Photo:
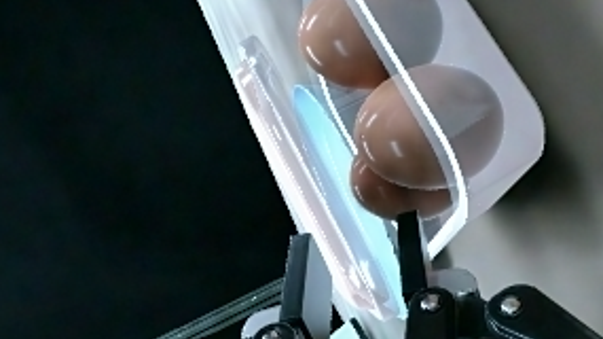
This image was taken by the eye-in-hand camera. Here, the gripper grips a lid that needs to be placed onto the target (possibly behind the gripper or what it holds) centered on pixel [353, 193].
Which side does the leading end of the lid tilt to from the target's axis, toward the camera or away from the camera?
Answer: toward

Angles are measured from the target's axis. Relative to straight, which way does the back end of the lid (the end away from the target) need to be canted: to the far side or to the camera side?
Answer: Camera side

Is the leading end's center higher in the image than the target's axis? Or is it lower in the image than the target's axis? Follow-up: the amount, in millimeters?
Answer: higher, 7.7 mm

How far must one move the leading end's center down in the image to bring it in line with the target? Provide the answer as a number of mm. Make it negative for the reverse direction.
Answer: +7.7

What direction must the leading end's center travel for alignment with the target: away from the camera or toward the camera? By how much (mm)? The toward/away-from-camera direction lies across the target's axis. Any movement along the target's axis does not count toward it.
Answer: Can't tell exactly from this view: probably between 5.0 mm toward and 14.0 mm away. A closer look or another angle would help.

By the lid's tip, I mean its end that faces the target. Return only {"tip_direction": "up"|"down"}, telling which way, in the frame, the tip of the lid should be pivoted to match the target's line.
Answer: {"tip_direction": "down"}

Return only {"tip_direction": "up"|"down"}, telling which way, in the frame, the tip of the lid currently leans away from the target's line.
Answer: {"tip_direction": "up"}

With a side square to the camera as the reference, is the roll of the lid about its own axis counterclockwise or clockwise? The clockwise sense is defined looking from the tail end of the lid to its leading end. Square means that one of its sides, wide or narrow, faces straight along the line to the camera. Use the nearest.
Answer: counterclockwise
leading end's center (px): [322, 185]
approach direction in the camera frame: [0.89, -0.41, 0.20]
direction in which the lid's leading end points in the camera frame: [0.88, -0.46, 0.15]
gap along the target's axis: 9.9 mm
